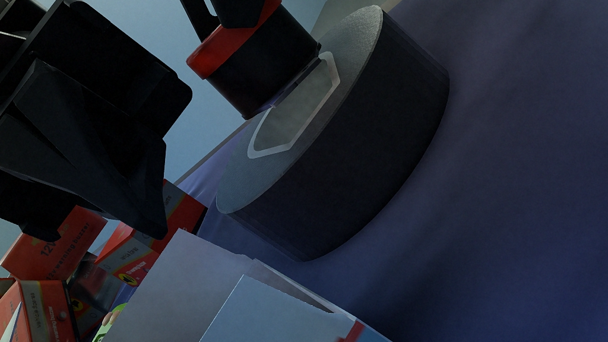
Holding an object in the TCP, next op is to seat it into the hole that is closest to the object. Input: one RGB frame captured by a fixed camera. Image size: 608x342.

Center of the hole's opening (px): [292, 106]
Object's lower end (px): [285, 82]
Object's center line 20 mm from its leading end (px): [254, 51]
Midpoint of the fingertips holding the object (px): [227, 37]
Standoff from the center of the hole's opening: 9.8 mm
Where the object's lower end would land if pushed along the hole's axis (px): [301, 95]
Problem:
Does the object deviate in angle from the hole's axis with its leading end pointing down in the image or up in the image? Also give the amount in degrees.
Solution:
7 degrees down
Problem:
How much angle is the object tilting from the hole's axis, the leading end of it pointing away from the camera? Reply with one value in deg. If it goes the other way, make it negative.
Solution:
-3
